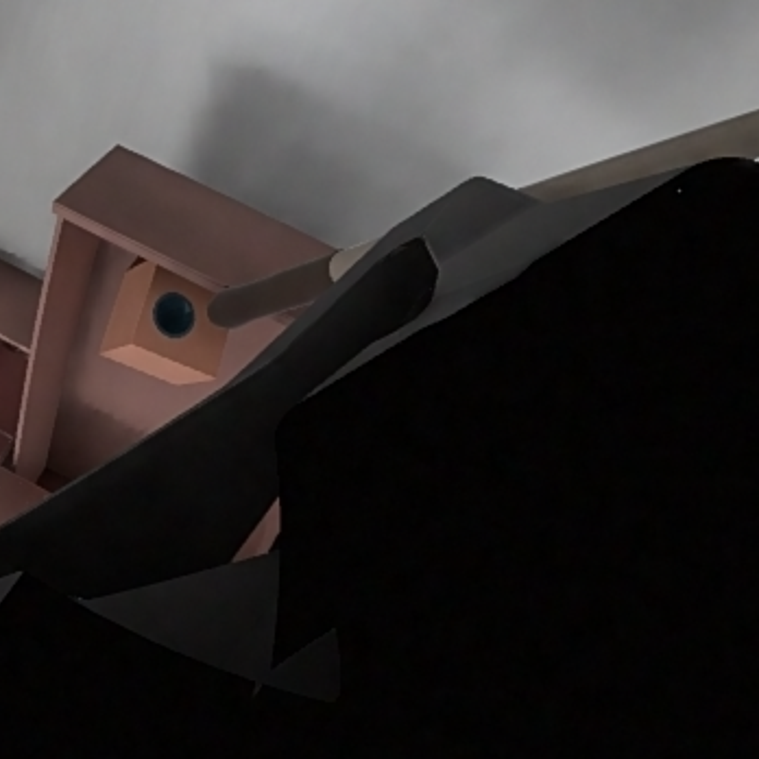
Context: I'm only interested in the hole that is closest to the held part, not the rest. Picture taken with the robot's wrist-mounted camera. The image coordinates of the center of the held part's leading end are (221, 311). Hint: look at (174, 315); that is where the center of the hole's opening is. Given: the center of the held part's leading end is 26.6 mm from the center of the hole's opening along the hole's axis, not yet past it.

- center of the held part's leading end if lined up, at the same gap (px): (228, 296)
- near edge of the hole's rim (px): (157, 320)
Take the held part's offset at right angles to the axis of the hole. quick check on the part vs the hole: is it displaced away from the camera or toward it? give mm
toward the camera, 3 mm
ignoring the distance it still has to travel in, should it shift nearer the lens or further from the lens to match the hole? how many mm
further from the lens, 3 mm
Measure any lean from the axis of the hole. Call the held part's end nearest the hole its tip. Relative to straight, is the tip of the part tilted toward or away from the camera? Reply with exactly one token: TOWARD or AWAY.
AWAY
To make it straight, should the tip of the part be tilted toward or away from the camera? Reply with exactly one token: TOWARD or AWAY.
TOWARD
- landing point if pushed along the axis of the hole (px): (167, 328)
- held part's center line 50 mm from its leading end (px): (363, 264)
